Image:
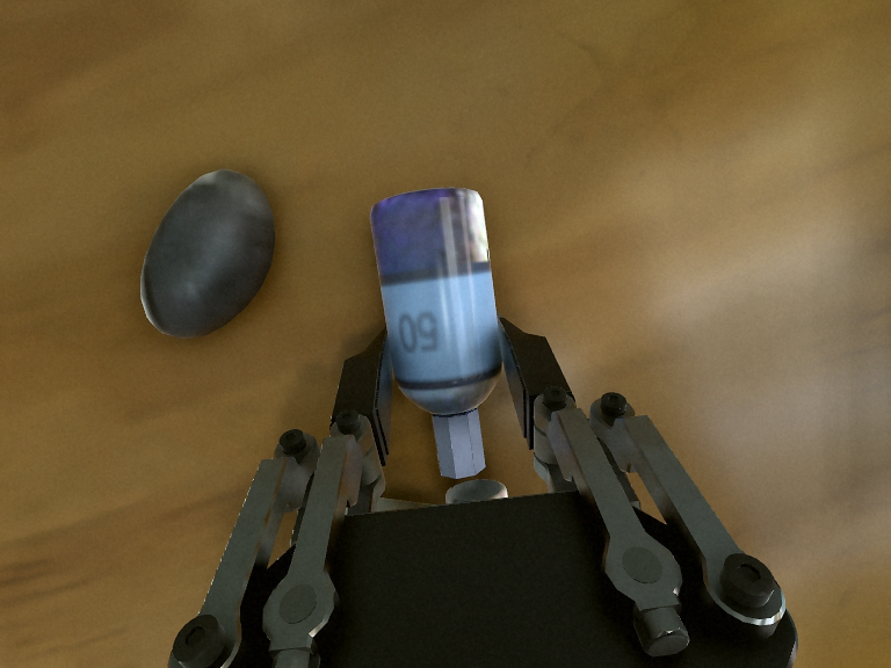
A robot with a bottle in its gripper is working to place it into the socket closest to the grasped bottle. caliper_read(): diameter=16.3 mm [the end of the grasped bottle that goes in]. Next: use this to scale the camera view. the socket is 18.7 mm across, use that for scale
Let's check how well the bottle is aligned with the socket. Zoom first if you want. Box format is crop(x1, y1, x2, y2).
crop(370, 310, 600, 540)
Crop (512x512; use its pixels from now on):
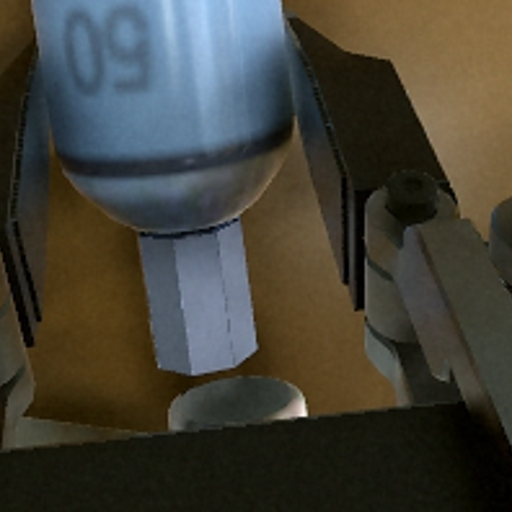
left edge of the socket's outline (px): [176, 406]
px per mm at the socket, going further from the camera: 2.4
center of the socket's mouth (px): [235, 398]

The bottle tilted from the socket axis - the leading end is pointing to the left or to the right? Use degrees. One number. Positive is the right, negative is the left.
0

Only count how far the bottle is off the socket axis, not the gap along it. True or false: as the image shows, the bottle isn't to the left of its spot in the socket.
False

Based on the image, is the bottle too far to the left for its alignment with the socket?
Yes
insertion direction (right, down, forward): [0.13, 0.99, 0.03]
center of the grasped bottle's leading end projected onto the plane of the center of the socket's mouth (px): [210, 395]
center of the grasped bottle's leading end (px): [204, 350]
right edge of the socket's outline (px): [293, 391]

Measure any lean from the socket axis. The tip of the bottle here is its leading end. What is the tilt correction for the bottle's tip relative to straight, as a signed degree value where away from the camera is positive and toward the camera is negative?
-6°
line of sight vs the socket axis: 69°

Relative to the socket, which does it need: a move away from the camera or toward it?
toward

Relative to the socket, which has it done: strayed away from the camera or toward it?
away
